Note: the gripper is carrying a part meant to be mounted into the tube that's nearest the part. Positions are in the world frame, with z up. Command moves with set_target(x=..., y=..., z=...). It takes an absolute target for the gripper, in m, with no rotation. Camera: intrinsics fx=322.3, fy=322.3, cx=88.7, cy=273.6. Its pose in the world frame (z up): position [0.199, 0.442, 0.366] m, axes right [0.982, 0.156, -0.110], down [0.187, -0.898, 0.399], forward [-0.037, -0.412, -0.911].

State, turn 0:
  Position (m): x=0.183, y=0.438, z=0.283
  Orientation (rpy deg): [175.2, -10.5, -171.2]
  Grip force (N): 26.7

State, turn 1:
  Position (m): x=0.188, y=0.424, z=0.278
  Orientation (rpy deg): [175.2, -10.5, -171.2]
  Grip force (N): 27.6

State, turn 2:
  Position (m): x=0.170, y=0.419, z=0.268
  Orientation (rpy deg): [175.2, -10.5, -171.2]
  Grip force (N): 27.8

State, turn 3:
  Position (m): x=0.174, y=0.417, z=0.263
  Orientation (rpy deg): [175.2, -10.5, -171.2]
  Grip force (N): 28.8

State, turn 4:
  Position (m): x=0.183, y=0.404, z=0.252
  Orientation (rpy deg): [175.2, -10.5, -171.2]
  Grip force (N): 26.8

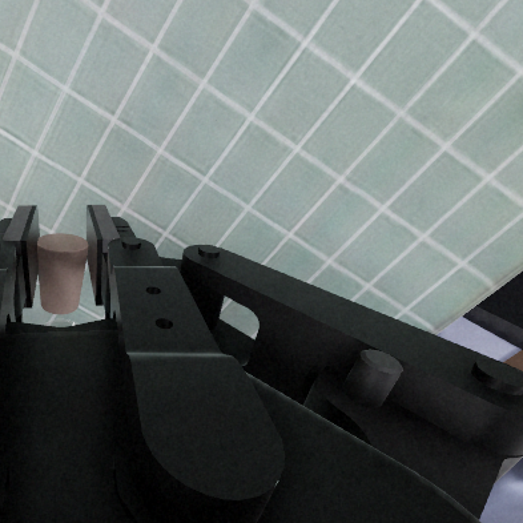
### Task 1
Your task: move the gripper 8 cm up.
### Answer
set_target(x=0.183, y=0.404, z=0.332)
